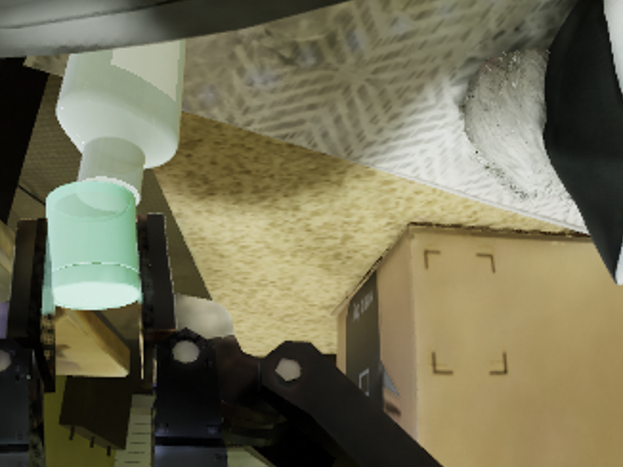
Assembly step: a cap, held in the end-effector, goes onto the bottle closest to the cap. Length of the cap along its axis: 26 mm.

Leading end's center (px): (90, 200)
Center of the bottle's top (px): (107, 194)
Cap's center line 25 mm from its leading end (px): (93, 295)
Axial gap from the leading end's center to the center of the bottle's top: 7.5 mm
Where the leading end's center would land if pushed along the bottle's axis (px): (95, 175)
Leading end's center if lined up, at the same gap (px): (103, 218)
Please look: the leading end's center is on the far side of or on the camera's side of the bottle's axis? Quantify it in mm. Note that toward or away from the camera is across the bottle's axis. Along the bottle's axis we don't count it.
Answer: Camera's side, 8.3 mm
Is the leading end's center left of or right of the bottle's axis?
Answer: Left
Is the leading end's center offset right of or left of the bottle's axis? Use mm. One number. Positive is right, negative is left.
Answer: -4.1
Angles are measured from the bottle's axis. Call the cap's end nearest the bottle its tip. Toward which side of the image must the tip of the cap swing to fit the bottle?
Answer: Right
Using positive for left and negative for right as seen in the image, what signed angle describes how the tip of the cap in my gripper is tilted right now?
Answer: 10.7°
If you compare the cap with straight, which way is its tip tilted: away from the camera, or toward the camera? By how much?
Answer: Toward the camera, 4.3 degrees
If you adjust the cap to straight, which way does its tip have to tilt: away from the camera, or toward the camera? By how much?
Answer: Away from the camera, 4.3 degrees
